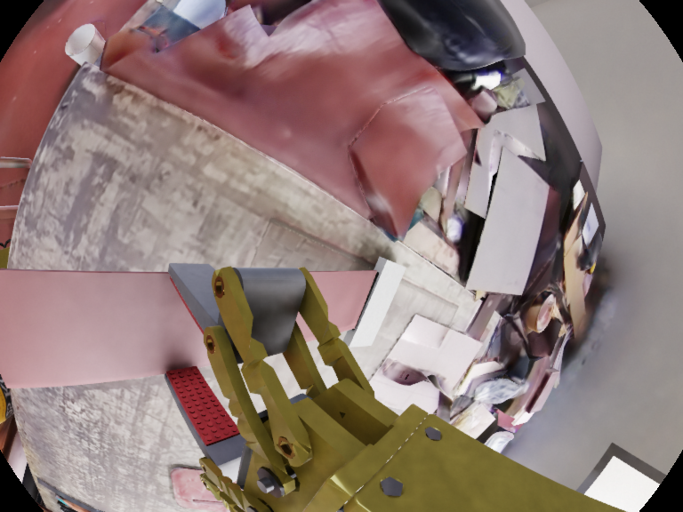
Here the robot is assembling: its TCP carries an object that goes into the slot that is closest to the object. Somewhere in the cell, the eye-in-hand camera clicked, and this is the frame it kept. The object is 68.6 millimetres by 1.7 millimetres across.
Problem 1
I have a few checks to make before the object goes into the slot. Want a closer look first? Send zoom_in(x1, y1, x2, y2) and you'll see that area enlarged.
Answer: zoom_in(70, 90, 460, 480)
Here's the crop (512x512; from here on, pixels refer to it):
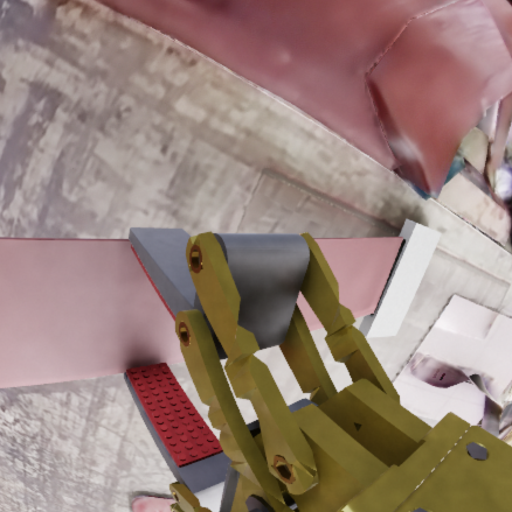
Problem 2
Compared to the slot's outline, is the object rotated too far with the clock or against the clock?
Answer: with
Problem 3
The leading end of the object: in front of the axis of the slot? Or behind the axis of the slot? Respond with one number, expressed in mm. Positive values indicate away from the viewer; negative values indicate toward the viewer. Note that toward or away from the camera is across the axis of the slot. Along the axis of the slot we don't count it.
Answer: -5.5
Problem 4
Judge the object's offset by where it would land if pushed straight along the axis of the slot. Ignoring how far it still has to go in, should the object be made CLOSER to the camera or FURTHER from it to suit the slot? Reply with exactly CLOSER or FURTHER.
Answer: FURTHER
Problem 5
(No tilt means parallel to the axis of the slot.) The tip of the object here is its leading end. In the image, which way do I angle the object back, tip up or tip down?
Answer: Tip down
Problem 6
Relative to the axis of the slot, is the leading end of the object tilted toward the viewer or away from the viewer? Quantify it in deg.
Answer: Away, 3.2 degrees
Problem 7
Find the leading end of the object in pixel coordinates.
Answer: (387, 276)
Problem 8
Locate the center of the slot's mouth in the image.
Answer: (387, 278)
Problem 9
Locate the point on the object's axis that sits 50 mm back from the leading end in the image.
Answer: (347, 283)
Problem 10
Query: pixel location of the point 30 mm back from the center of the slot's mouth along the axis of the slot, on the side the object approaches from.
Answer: (365, 275)
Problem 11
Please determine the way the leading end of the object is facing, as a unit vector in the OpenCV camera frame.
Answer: [0.61, 0.03, 0.79]
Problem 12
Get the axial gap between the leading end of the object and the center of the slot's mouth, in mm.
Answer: 8.2 mm
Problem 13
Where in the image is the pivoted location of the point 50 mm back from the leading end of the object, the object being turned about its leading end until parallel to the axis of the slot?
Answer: (346, 269)
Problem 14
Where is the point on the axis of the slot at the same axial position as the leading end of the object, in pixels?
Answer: (381, 278)
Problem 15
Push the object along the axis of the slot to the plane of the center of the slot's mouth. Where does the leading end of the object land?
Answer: (393, 277)
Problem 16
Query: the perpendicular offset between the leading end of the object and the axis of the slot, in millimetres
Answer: 5.9 mm
